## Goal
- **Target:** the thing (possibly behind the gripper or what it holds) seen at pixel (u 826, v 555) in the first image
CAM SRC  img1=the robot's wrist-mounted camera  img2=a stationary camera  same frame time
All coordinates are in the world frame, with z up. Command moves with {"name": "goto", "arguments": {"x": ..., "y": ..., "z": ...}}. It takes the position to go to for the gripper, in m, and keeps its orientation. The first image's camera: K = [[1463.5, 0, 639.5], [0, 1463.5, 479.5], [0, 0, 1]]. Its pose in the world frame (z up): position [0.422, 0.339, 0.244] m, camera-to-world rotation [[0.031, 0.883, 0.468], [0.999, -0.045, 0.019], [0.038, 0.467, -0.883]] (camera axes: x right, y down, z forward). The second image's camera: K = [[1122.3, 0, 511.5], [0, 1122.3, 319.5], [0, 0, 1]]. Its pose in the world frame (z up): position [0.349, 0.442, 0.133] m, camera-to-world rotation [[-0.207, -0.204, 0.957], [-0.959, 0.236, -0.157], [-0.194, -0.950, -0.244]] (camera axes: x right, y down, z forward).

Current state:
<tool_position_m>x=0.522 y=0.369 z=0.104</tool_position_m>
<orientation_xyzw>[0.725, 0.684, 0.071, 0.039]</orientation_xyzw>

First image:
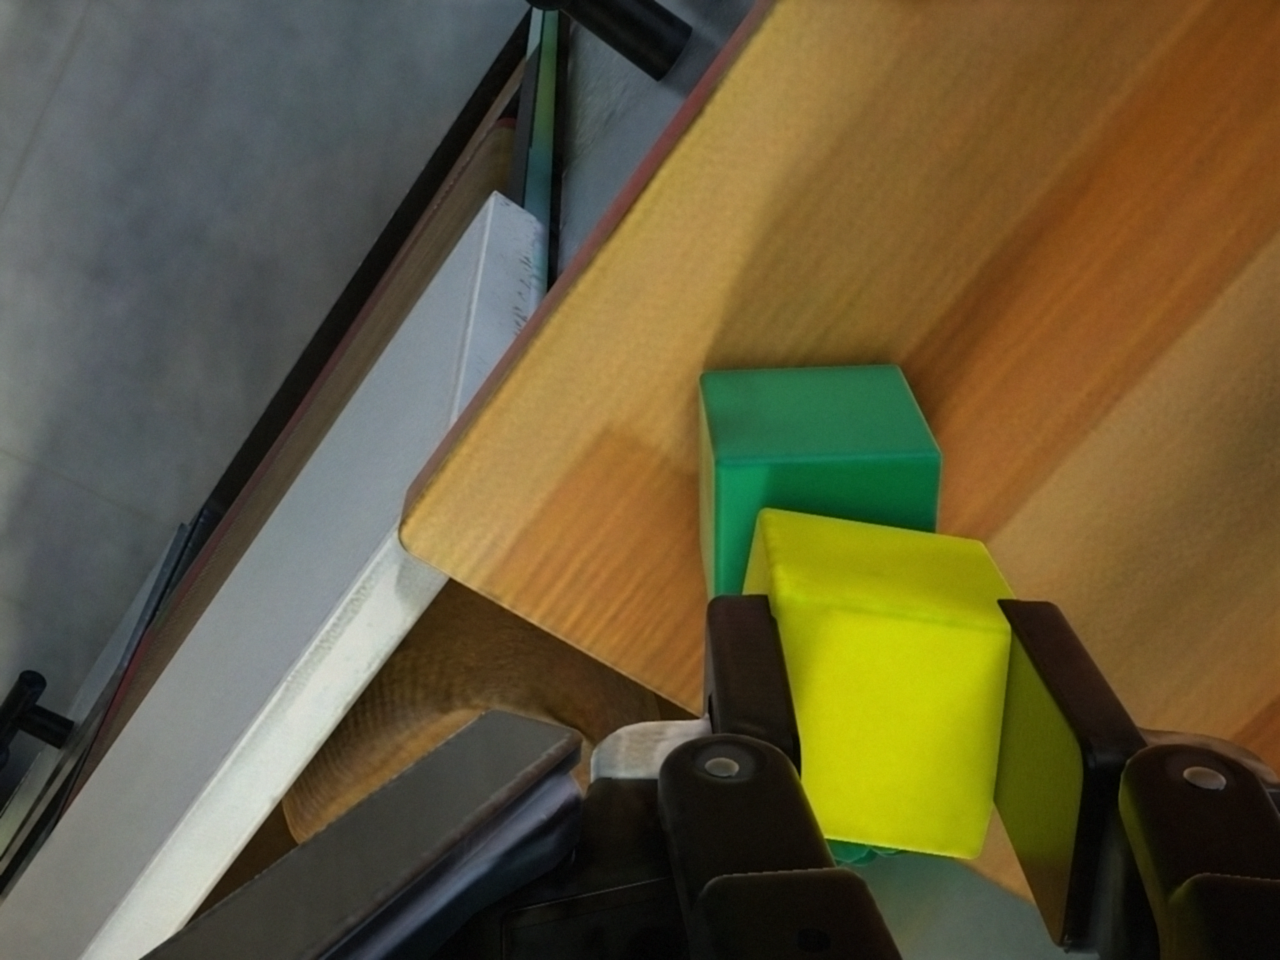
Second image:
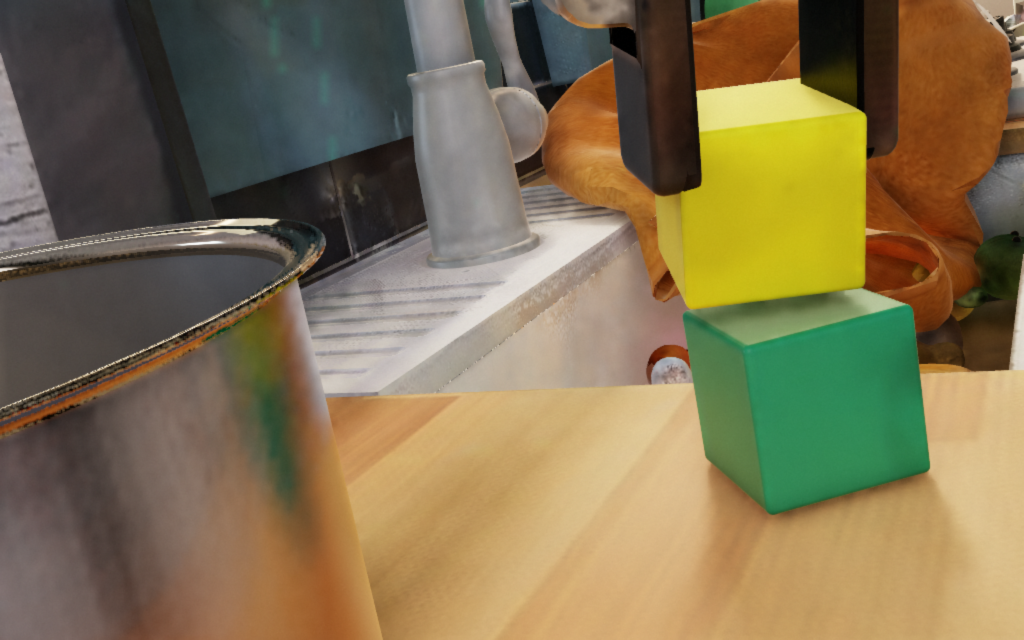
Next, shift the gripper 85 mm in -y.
{"name": "goto", "arguments": {"x": 0.522, "y": 0.284, "z": 0.104}}

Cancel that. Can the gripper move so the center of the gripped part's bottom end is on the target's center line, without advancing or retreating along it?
{"name": "goto", "arguments": {"x": 0.515, "y": 0.367, "z": 0.104}}
